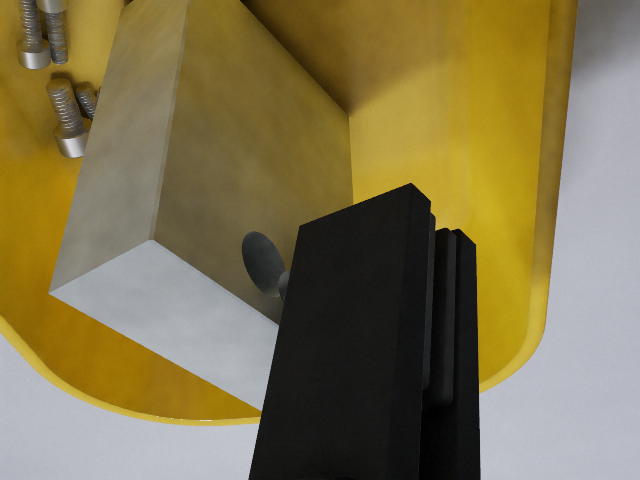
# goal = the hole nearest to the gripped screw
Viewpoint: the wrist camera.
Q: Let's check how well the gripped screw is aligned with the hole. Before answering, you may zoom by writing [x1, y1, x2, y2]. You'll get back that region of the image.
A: [150, 180, 410, 440]
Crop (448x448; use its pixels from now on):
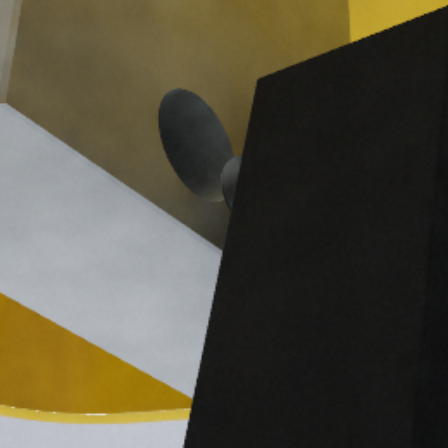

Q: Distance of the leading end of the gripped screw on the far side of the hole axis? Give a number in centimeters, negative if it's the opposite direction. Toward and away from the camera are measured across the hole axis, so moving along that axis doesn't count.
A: 0.1

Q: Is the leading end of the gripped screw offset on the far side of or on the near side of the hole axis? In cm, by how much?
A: Far side, 0.1 cm

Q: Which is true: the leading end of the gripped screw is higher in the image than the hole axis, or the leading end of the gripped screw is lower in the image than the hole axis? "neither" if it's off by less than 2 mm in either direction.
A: Lower

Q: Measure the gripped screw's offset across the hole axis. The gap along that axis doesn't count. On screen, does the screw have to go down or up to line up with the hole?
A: Up

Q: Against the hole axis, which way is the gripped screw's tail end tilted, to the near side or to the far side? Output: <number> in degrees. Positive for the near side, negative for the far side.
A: 4
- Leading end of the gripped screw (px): (243,194)
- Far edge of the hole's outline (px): (226,133)
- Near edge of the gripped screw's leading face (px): (223,204)
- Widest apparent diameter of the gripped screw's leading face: 75 px
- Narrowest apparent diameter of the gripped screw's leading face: 42 px
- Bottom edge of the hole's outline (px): (222,200)
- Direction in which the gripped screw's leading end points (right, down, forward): [-0.77, 0.37, 0.51]
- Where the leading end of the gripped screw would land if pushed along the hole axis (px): (229,200)
